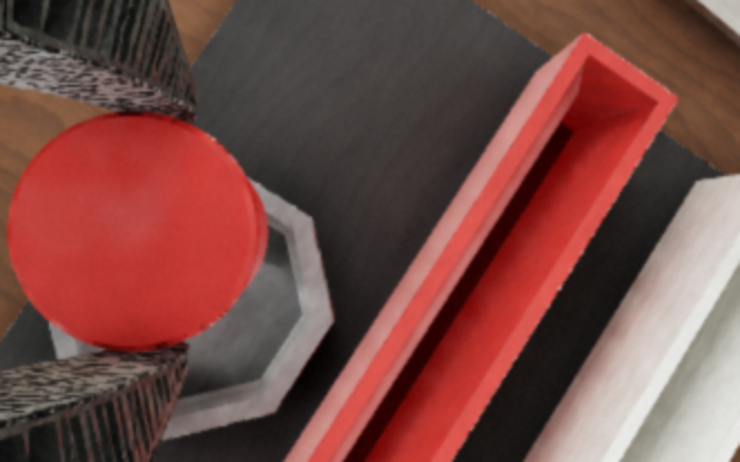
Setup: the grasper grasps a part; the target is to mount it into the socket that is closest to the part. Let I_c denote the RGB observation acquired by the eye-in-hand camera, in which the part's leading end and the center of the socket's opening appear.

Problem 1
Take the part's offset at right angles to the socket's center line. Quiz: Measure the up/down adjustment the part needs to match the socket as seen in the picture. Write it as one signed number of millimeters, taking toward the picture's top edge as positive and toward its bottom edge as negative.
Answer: -13.3 mm
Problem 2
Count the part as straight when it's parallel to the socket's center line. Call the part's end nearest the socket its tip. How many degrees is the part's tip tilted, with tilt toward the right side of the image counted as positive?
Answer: 7°
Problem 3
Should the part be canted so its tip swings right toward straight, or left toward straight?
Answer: Left
